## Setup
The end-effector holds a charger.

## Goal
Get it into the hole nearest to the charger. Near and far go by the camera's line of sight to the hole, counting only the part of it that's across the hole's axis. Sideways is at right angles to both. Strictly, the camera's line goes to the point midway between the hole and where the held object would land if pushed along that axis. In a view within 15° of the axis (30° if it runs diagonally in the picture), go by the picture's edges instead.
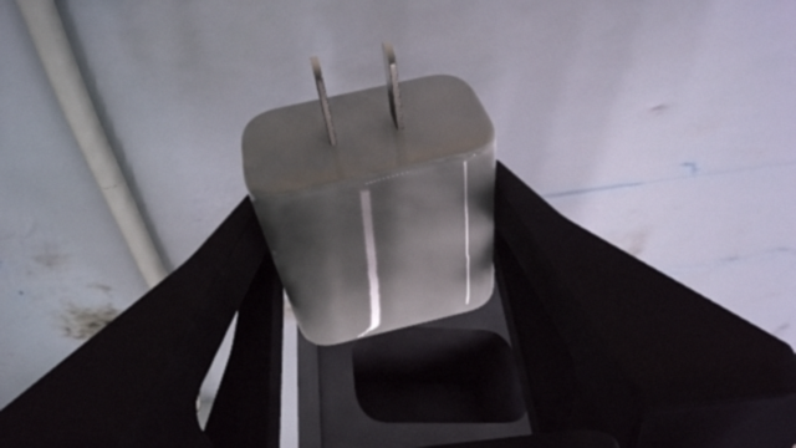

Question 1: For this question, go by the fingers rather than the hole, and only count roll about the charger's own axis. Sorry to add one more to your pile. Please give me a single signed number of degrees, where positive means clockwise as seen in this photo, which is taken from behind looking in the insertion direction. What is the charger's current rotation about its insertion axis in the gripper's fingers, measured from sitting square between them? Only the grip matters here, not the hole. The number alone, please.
-8.6
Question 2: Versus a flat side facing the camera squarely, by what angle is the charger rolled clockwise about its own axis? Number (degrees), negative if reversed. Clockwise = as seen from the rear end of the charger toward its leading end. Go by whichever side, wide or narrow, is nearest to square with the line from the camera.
-4.6
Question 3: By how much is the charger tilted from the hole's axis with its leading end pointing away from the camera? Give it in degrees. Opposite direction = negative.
9.2
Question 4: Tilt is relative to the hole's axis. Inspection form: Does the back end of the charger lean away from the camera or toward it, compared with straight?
The back end leans 9.2° toward the camera.
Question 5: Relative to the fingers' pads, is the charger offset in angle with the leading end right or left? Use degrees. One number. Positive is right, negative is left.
0.4
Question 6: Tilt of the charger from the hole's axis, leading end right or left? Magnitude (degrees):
right, 17.5 degrees
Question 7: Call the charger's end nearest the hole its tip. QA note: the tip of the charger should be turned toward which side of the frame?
Left
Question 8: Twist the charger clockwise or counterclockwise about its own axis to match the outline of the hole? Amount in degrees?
clockwise, 5.6 degrees
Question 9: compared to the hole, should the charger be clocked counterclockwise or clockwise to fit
clockwise
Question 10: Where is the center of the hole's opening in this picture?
(439, 372)
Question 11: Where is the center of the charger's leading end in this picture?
(391, 286)
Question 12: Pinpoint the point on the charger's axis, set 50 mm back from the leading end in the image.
(363, 122)
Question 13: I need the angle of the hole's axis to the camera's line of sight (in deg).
37.0 degrees
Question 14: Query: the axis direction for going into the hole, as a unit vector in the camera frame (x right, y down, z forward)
[-0.24, 0.70, 0.67]
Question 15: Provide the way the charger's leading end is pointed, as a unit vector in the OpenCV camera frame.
[0.10, 0.70, 0.71]
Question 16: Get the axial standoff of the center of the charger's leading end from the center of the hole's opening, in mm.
32 mm
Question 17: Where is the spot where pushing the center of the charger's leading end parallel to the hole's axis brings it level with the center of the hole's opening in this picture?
(365, 358)
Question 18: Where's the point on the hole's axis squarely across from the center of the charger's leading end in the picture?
(476, 303)
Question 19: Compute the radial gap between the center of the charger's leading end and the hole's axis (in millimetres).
22 mm
